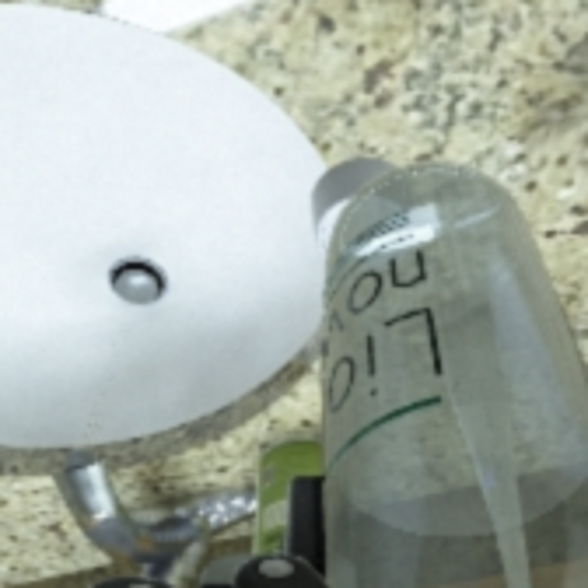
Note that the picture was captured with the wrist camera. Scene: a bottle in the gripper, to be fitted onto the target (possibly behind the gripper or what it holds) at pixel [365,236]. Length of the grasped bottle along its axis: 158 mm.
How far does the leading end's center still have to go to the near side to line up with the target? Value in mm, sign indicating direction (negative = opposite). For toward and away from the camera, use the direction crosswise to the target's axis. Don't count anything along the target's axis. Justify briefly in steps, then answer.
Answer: Leading end at (425, 248), target at (365, 236)
Gap along the axis ≈ 36.7 mm
Pushed straight on, it lands at (412, 177)
Its miss has a component of 50.9 px to the near side
Scale that way ≈ 2.58 px/mm
Offset = 50.9 / 2.58 = 19.7 mm
Answer: -19.7
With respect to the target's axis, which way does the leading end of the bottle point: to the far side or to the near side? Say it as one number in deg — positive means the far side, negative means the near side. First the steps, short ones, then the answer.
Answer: Leading end at (425, 248)
50 mm back along its center line: (445, 360)
If it were straight, that would be at (448, 374)
The difference has a component of 14.3 px to the near side
At about 2.95 px/mm, that's 14.3 / 2.95 = 4.8 mm
Its back end leans asin(4.8 / 50) = 6° that way, so its leading end points to the far side
Answer: 6
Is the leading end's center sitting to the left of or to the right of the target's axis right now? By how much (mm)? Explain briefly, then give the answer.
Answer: Leading end at (425, 248), target at (365, 236)
Gap along the axis ≈ 36.7 mm
Pushed straight on, it lands at (412, 177)
Its miss has a component of 54.6 px right
Scale that way ≈ 3.14 px/mm
Offset = 54.6 / 3.14 = 17.4 mm
Answer: Right, 17.4 mm
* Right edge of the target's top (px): (416, 228)
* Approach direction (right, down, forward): [0.02, -0.69, 0.72]
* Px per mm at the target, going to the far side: 2.4
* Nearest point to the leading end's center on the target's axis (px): (373, 309)
